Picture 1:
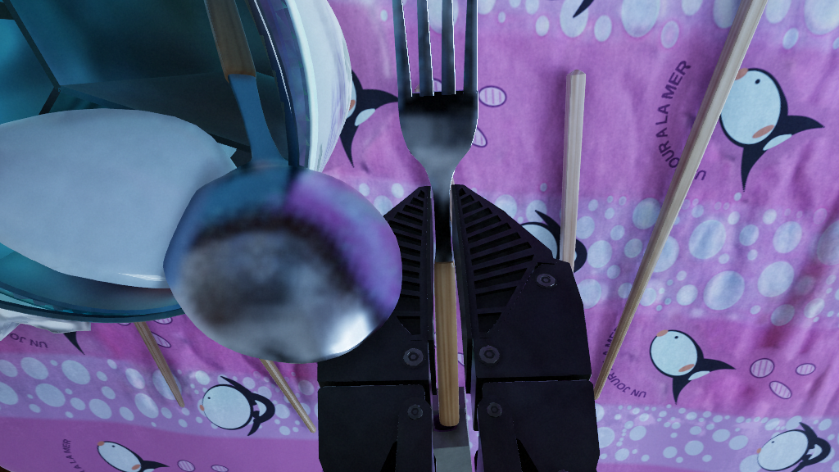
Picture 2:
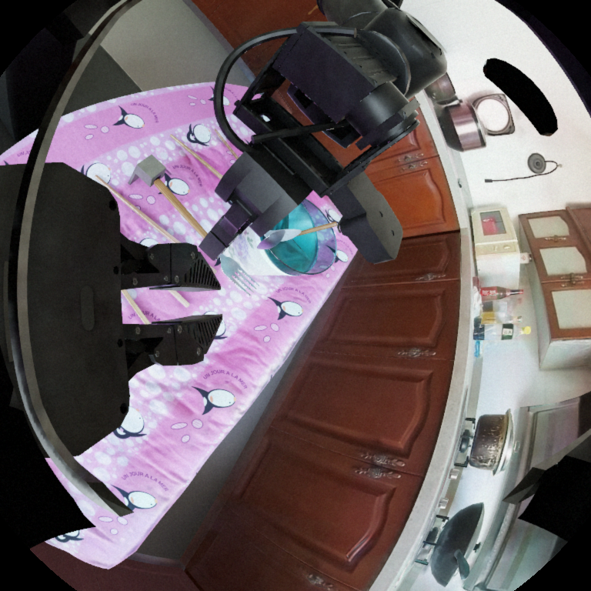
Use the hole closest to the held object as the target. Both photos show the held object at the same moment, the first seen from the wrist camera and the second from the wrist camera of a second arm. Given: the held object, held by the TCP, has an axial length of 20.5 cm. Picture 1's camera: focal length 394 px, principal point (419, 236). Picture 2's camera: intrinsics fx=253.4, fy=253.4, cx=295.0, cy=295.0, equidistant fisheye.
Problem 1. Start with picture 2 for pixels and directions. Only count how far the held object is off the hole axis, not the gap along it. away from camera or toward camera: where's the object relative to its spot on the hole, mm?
toward camera, 1.7 mm
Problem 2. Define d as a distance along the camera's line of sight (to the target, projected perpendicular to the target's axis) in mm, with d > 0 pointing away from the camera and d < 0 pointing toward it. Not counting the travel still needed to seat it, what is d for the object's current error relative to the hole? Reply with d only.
-1.7
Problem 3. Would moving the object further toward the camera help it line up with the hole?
No
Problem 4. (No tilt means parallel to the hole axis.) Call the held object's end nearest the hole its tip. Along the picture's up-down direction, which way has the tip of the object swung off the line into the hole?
Upward
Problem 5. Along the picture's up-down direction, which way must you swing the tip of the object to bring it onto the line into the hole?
Downward
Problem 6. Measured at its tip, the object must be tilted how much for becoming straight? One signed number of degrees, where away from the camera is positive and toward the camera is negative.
+3°
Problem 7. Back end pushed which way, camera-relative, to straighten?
Toward the camera.
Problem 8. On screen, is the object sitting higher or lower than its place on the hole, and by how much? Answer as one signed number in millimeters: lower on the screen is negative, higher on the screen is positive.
-2.4 mm
